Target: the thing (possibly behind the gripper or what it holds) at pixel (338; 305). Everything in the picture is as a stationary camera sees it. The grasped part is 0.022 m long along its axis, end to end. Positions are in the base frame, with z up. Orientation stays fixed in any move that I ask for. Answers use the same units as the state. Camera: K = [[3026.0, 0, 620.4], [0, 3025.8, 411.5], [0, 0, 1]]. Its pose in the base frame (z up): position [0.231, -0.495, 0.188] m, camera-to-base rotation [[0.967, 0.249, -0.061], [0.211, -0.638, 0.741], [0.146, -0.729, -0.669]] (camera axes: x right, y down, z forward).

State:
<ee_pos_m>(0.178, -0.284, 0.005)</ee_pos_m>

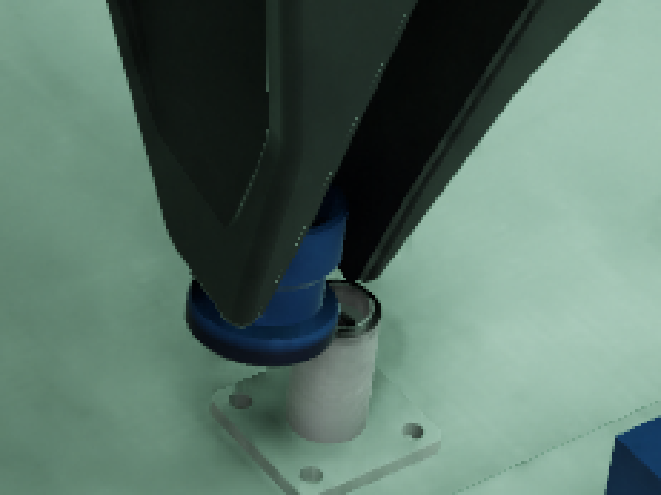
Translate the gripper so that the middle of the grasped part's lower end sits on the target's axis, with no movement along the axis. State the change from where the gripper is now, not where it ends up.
(0.005, 0.009, 0.000)
